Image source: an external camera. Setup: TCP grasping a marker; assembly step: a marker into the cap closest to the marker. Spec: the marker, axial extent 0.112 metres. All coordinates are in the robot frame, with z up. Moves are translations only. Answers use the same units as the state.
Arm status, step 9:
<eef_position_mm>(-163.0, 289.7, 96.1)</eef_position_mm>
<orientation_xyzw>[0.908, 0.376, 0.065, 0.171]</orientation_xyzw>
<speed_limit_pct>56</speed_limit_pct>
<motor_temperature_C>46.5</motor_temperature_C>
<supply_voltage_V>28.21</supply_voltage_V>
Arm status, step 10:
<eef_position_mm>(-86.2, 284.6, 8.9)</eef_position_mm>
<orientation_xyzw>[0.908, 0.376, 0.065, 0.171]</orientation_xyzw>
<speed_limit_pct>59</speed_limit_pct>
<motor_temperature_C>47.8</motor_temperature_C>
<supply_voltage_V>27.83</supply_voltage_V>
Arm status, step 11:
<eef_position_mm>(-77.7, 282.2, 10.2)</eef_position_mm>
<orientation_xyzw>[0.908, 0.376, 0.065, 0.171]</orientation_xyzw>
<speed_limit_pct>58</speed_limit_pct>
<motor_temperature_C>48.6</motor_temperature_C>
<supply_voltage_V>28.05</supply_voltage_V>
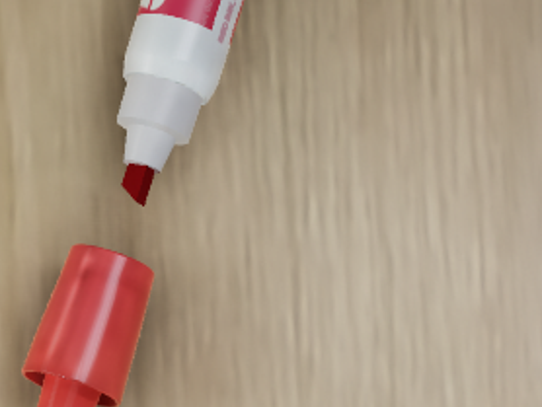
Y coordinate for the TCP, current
282.2
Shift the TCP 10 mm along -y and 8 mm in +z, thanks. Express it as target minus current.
(0.0, -10.0, 8.0)
